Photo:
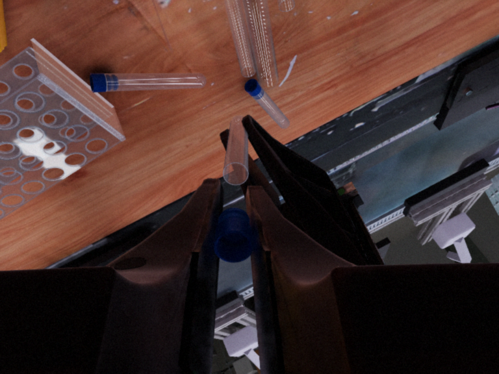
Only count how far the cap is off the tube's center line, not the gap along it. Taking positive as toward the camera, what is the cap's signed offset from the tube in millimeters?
+5 mm
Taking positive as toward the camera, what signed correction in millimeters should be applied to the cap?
-5 mm
